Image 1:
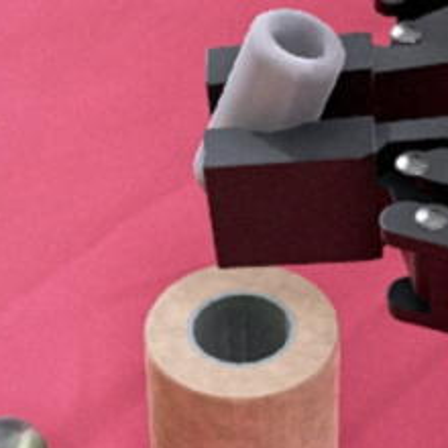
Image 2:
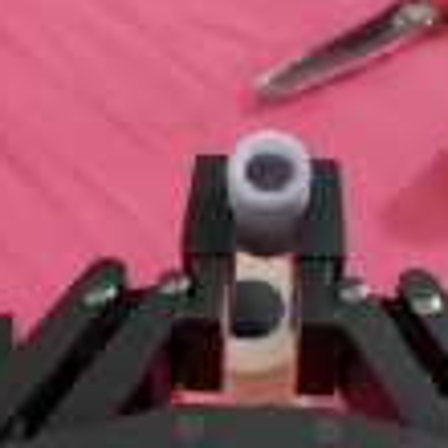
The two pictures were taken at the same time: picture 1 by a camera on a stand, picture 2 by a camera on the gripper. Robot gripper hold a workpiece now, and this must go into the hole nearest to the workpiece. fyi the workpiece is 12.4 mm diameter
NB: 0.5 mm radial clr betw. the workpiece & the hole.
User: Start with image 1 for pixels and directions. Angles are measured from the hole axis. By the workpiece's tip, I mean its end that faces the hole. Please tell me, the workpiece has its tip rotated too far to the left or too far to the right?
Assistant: Too far to the left.

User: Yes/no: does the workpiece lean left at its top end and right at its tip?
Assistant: no

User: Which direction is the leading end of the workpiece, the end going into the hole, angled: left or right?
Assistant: left

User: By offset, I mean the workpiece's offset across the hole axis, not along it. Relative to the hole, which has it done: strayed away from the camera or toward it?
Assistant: away

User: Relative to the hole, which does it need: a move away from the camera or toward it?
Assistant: toward

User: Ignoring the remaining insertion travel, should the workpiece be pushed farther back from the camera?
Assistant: No.
